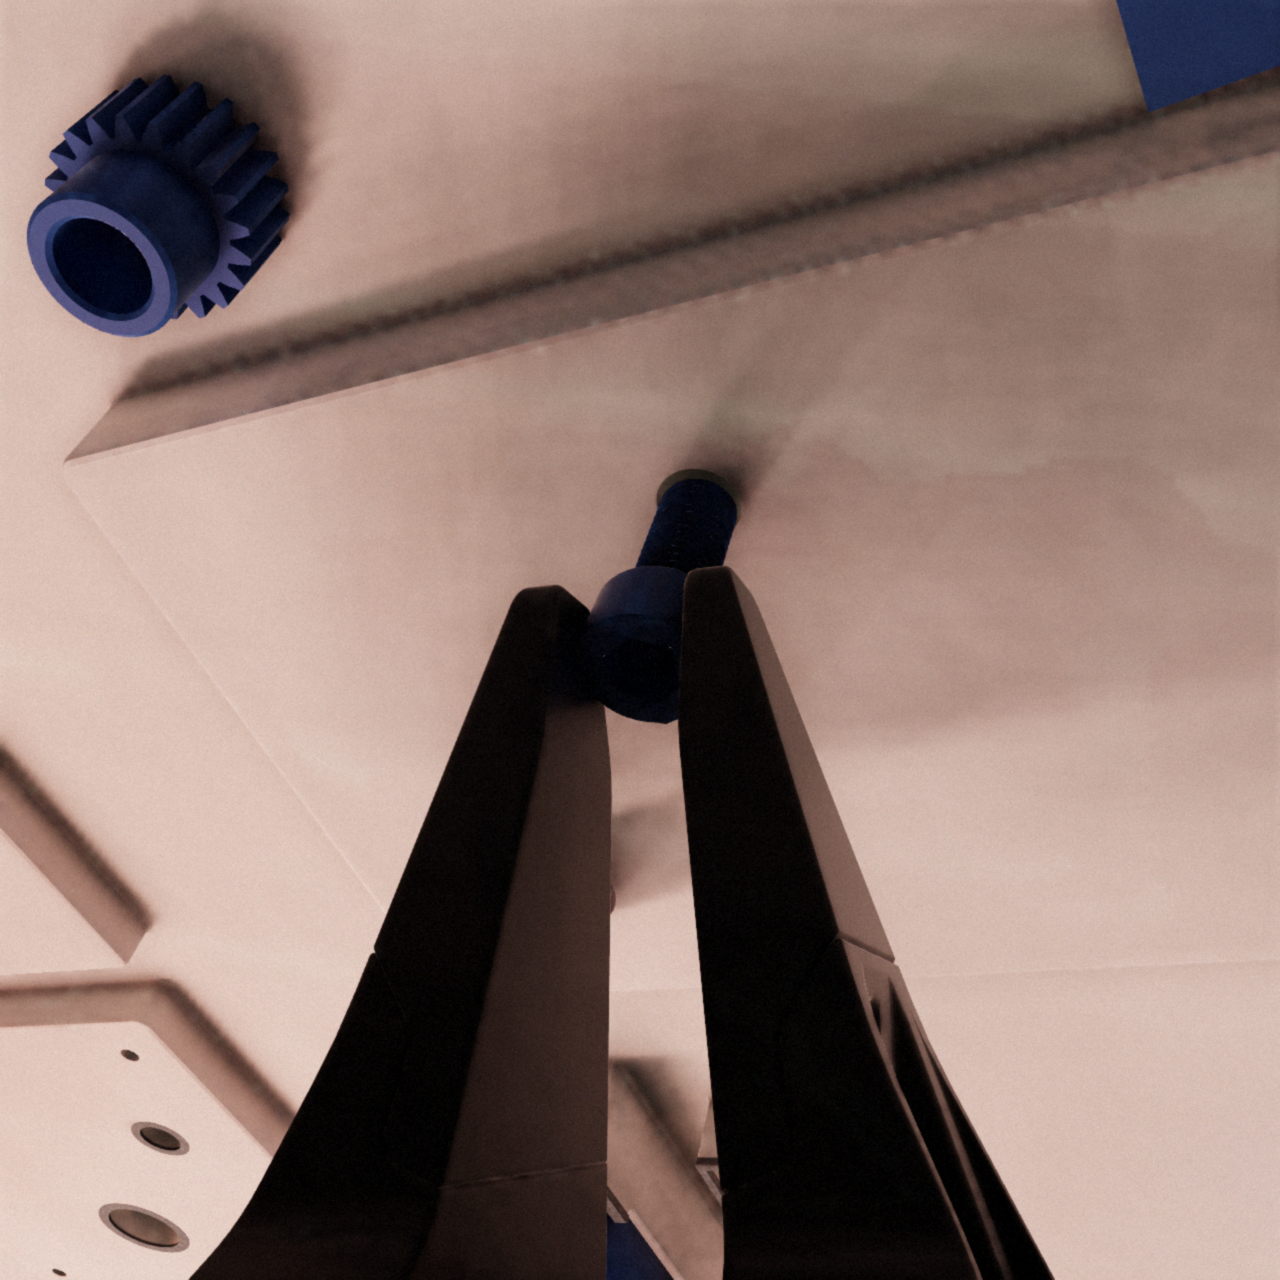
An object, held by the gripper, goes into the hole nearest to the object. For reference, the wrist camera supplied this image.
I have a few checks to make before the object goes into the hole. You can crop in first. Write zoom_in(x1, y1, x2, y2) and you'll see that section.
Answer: zoom_in(550, 400, 890, 740)
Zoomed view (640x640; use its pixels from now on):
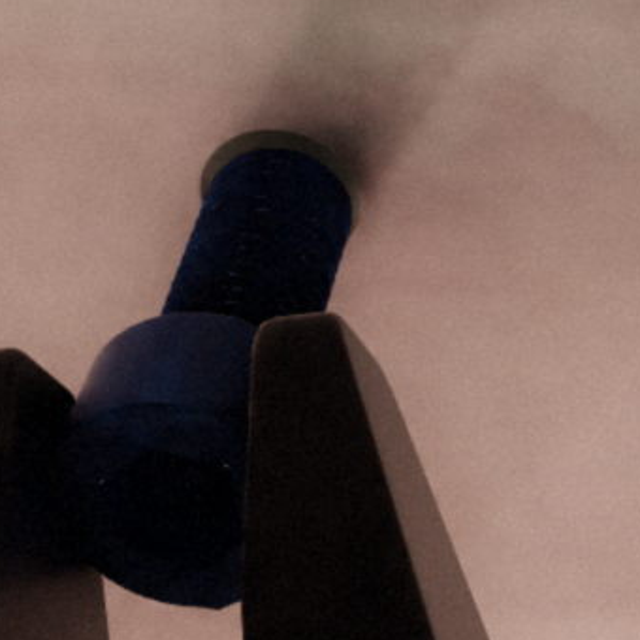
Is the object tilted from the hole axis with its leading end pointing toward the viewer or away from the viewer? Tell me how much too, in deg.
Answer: 5 degrees away
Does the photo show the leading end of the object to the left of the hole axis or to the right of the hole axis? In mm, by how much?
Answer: 0.2 mm right
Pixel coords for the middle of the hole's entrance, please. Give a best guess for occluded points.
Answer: [280, 197]
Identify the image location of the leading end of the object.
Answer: [281, 206]
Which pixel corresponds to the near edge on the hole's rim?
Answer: [300, 136]
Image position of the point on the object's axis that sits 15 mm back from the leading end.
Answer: [225, 358]
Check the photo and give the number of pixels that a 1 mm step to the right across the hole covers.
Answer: 17.8
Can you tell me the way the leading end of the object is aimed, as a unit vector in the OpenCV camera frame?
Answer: [0.22, -0.59, 0.77]
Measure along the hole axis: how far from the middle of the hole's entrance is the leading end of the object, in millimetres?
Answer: 0.9 mm
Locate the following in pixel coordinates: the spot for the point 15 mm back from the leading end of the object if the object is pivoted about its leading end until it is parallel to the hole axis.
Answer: [226, 377]
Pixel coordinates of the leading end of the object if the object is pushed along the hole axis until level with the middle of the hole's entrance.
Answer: [284, 196]
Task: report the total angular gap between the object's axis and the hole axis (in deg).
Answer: 5
